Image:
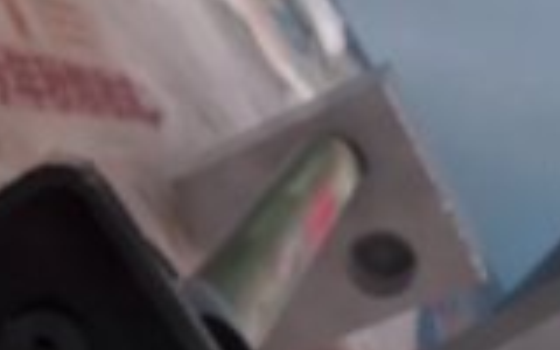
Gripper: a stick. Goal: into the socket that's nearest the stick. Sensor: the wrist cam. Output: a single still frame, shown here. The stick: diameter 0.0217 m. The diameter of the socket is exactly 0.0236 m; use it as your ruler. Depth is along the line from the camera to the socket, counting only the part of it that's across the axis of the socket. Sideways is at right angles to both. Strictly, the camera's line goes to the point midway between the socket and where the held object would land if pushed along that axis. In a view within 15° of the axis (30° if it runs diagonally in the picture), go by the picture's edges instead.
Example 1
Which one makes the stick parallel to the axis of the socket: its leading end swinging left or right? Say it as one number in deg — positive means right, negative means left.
-5

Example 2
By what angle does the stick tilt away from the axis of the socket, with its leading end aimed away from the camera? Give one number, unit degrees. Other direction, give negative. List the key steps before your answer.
If it were straight, the stick would be seen about 17° from end-on
It's seen about 25° from end-on
Its tail end leans 25 - 17 = 8° away from the camera, so its leading end points toward the camera
Final answer: -8

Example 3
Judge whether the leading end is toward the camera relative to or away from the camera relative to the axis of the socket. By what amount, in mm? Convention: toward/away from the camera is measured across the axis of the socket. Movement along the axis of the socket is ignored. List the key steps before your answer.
Leading end at (325, 167), socket at (330, 168)
Gap along the axis ≈ 15.7 mm
Pushed straight in, it lands at (331, 155)
Its miss has a component of 12.7 px toward the camera
Scale that way ≈ 2.92 px/mm
Offset = 12.7 / 2.92 = 4.3 mm
Final answer: 4.3 mm toward

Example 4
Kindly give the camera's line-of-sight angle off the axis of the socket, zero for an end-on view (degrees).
17

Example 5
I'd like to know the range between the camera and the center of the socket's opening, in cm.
30.5 cm

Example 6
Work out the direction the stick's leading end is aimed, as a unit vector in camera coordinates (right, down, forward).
[0.33, -0.28, 0.90]
